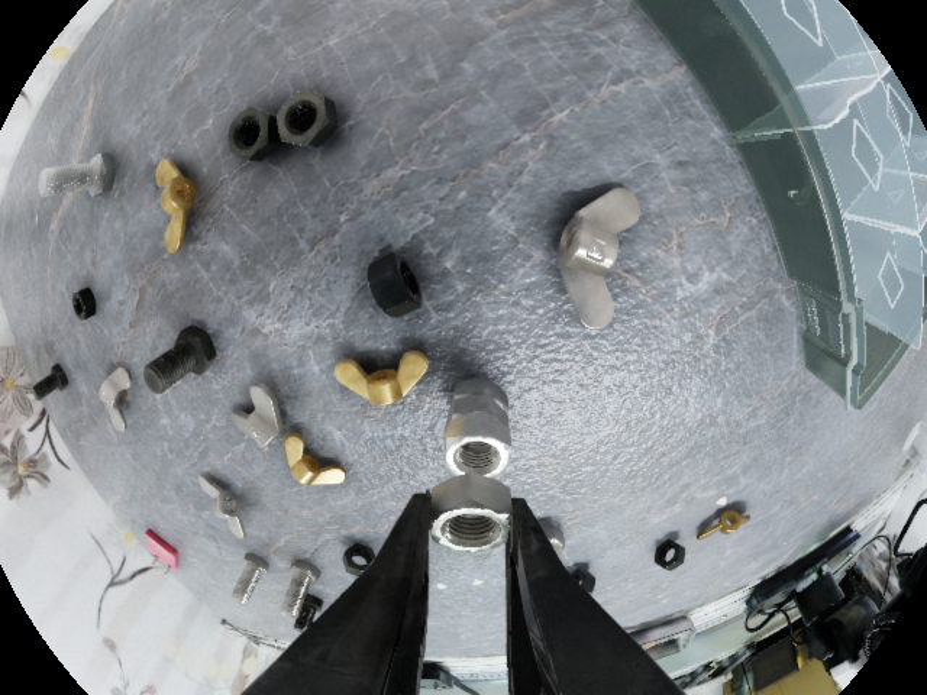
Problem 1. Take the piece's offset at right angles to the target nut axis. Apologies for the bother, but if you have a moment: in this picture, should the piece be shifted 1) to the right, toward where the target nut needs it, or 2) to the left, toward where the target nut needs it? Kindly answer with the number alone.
1
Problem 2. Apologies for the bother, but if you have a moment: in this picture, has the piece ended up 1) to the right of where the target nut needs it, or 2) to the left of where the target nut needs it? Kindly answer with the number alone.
2
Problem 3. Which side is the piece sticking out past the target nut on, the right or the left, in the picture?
left
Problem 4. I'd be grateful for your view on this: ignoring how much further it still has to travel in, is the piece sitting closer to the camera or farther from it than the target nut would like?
closer
